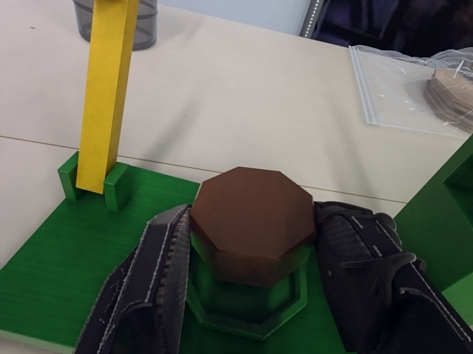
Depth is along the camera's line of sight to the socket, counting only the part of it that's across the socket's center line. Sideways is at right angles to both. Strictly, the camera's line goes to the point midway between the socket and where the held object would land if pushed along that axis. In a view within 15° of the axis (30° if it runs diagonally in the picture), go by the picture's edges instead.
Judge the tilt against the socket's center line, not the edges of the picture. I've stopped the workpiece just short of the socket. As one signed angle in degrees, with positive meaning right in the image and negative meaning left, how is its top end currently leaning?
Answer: -10°

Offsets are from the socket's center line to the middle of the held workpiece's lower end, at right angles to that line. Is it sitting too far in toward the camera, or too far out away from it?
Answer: Too far out away from it

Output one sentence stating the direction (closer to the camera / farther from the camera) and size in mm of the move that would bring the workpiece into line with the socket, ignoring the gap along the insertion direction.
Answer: Move it 5.4 mm closer to the camera.

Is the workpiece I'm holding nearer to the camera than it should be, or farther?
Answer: It's farther than it should be.
